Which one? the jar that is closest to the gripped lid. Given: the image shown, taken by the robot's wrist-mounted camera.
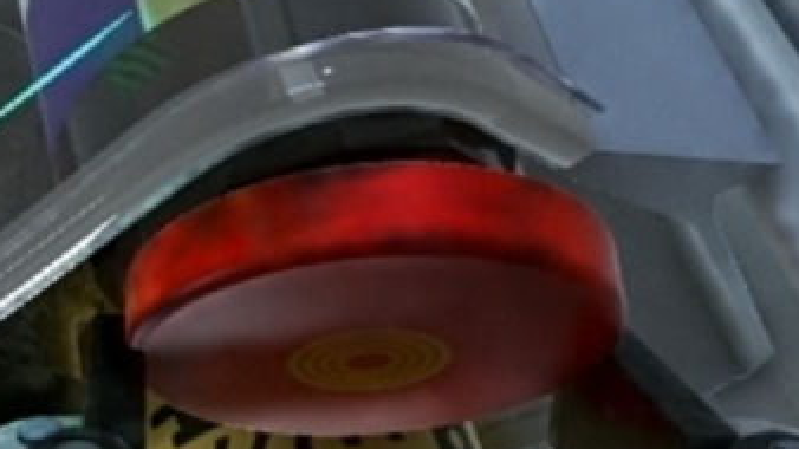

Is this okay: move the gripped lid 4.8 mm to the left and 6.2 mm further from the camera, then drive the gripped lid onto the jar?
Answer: No. Swing the gripped lid's back end 12 deg to the right, pivoting on its leading end. Then make that move, and slide it straight on.
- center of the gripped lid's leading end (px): (360, 286)
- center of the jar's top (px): (317, 269)
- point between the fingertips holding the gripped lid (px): (338, 362)
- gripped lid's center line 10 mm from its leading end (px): (367, 354)
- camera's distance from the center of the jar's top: 16.5 cm
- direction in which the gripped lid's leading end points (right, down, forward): [0.01, -0.88, 0.47]
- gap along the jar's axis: 7.6 mm
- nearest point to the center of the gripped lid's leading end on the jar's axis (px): (333, 314)
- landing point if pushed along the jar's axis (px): (343, 239)
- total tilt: 13 deg
